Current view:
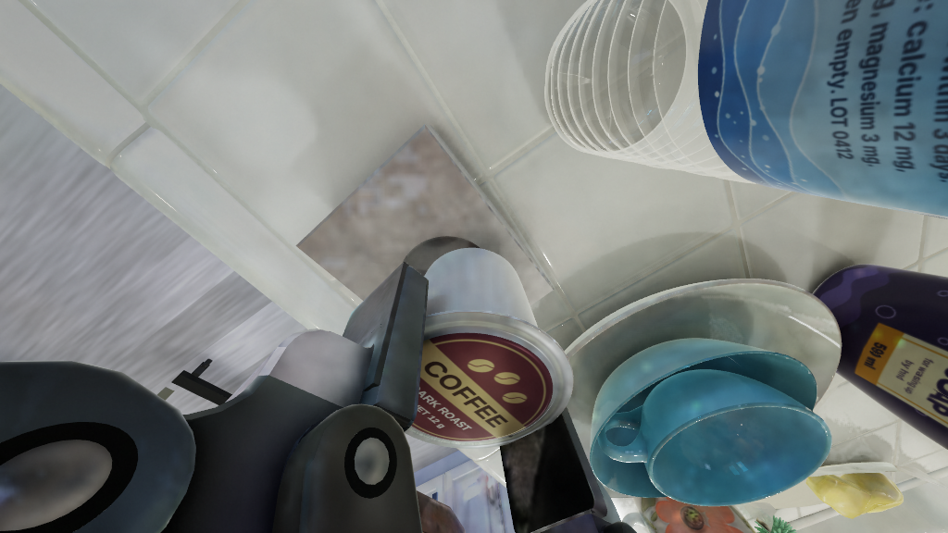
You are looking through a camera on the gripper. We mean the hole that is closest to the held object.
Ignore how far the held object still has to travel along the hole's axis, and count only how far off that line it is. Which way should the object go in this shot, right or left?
It should go left.

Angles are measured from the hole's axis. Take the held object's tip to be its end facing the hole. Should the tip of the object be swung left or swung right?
It should be swung left.

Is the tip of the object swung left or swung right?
It's swung right.

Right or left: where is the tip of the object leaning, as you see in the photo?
right

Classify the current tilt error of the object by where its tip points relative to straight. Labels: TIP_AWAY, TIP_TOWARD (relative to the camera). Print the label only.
TIP_TOWARD

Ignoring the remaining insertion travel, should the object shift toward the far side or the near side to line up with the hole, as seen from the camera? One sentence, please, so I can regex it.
It should shift toward the far side.

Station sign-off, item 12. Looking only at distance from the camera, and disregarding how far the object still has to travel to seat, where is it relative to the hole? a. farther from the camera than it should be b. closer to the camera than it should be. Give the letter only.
b
